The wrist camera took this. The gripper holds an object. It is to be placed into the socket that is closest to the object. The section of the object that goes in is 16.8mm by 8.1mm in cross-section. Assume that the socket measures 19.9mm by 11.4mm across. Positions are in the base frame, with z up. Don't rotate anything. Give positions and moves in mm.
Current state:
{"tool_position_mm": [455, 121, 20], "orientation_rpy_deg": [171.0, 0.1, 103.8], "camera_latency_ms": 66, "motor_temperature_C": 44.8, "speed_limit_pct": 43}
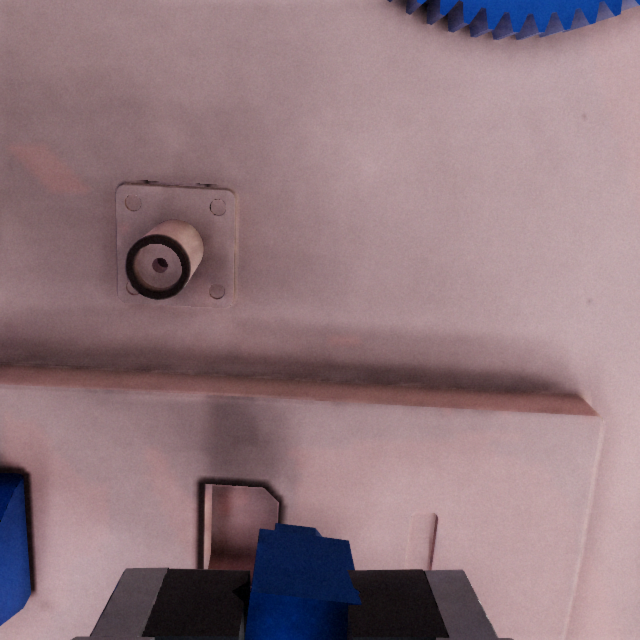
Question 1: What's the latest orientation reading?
[171.0, 0.1, 103.8]

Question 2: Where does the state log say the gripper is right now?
[455, 121, 20]
